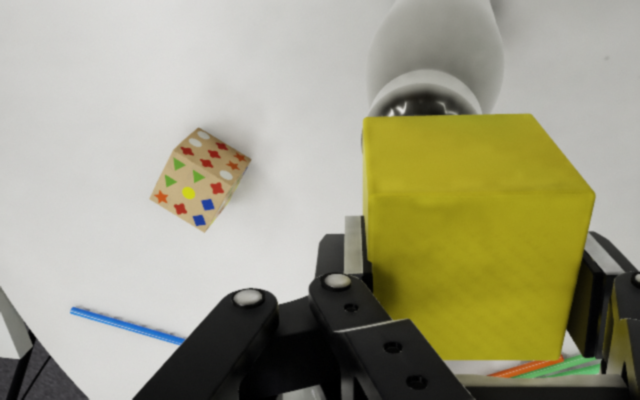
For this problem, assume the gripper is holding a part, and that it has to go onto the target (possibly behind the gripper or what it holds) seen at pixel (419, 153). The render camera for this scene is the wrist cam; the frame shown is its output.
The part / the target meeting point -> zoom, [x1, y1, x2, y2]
[290, 10, 600, 320]
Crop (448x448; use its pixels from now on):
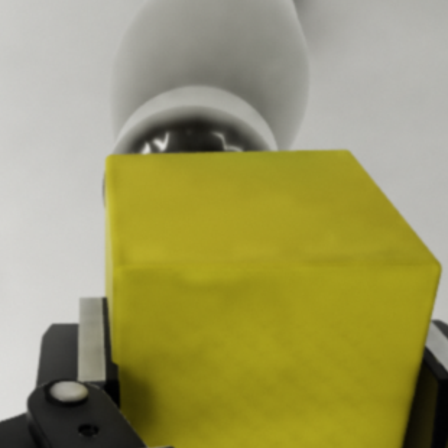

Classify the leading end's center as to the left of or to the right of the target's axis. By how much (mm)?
right, 8 mm

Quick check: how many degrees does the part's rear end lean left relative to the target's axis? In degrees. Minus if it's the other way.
-10

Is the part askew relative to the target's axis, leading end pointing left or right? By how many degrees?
left, 10°

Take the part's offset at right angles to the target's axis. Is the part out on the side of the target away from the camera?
Yes

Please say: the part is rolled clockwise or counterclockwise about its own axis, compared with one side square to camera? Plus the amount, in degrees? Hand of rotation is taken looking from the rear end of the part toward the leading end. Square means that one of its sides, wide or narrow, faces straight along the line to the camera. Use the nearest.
clockwise, 19°

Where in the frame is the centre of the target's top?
[187, 207]

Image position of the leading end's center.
[219, 257]

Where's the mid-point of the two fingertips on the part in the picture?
[230, 339]

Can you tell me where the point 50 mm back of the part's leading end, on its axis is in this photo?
[263, 397]

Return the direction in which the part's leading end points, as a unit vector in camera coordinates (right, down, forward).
[0.04, -0.48, 0.88]

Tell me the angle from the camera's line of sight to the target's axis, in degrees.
22°

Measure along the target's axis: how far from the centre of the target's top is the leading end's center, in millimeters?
17 mm

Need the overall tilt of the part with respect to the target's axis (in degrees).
10°
